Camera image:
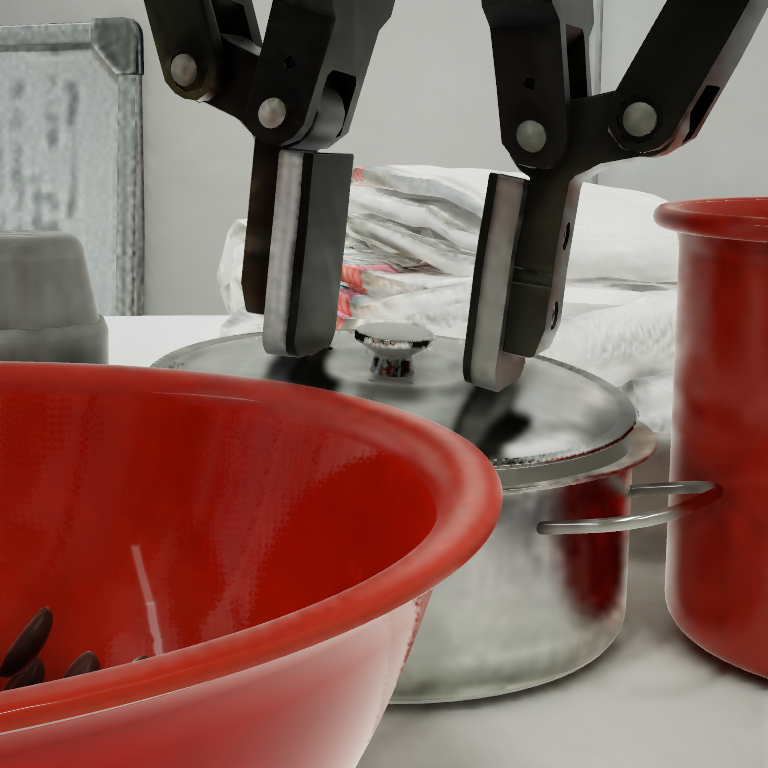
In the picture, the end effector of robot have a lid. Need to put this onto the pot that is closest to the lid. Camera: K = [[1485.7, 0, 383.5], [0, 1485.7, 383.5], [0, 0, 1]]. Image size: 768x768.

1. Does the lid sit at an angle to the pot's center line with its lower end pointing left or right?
left
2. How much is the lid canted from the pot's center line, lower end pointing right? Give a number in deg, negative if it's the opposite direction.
-4
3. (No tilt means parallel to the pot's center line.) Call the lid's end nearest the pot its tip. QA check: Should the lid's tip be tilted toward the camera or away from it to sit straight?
The tip should be tilted 5° toward the camera.
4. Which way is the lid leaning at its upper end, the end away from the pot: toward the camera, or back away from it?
Toward the camera
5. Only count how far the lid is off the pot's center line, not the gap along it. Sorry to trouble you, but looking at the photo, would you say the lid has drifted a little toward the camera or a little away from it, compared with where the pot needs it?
away
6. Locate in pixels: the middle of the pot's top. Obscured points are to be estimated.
[394, 431]
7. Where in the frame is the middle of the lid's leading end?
[390, 391]
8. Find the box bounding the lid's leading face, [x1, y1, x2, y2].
[144, 332, 635, 472]
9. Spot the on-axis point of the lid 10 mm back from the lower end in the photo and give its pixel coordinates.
[394, 340]
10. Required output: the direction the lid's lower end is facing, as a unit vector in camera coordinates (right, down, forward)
[-0.07, 0.96, 0.27]
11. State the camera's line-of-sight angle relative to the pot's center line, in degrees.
78°
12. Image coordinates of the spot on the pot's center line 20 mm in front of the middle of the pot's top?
[394, 326]
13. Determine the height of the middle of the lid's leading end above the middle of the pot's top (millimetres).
7.2 mm
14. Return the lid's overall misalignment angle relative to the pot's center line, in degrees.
7°
